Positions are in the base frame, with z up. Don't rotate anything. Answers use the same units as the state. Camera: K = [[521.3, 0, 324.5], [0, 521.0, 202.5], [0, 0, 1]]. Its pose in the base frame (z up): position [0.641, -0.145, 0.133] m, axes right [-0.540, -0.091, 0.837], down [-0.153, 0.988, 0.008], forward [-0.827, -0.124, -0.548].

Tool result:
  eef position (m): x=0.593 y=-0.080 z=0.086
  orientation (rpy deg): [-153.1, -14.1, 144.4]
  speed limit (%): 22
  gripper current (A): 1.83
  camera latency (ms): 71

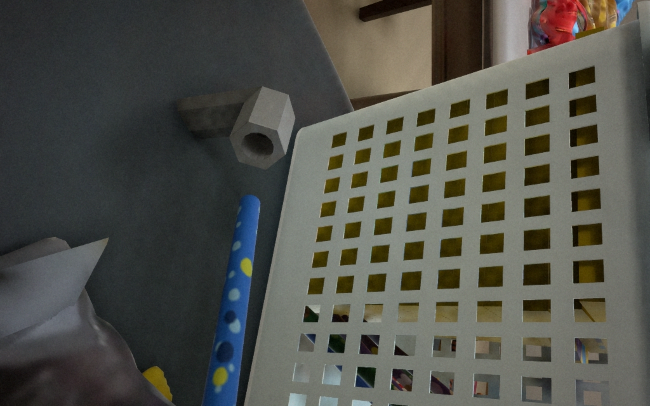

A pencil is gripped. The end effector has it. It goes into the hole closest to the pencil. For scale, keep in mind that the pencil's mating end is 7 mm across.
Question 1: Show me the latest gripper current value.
1.83 A
